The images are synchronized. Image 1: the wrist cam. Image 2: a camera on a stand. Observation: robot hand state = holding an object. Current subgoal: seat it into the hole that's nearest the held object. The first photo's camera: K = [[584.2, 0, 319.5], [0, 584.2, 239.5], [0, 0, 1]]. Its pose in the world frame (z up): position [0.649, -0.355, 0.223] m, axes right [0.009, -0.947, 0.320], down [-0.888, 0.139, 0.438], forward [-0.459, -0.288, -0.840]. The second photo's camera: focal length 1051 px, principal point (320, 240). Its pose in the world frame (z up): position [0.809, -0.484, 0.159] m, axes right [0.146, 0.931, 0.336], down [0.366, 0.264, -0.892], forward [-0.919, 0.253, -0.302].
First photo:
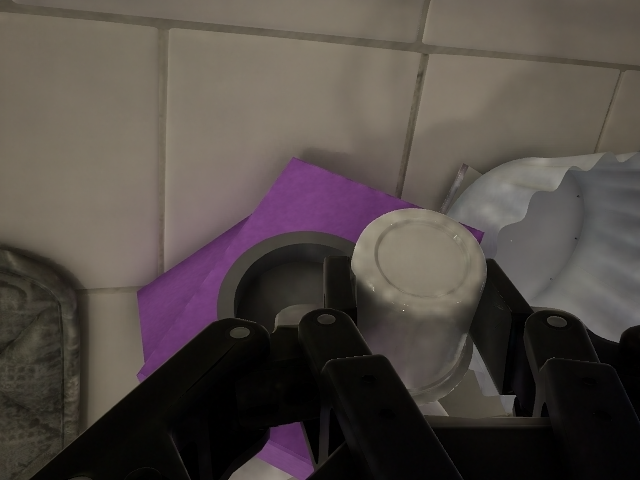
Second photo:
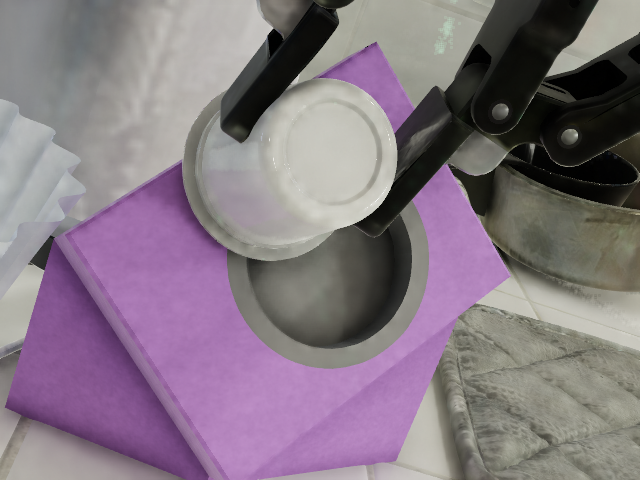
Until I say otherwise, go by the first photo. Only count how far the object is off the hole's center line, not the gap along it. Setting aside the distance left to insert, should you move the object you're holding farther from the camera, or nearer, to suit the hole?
Farther
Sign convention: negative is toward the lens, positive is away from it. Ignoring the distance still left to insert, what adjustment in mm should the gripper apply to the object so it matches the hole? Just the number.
4.2
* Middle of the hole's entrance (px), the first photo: (308, 303)
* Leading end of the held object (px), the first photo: (396, 333)
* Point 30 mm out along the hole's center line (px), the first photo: (313, 253)
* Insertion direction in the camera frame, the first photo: [-0.06, 0.59, 0.81]
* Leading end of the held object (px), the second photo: (269, 170)
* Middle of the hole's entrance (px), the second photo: (331, 259)
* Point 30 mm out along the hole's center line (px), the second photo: (376, 256)
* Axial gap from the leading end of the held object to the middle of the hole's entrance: 1.2 mm
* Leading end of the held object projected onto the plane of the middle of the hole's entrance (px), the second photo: (268, 170)
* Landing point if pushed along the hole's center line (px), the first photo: (395, 335)
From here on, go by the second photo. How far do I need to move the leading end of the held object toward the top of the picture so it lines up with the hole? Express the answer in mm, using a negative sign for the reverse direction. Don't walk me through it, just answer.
-27.4
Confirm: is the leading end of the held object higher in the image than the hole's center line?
Yes
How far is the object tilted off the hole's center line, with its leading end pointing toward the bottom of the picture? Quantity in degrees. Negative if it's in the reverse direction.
-1
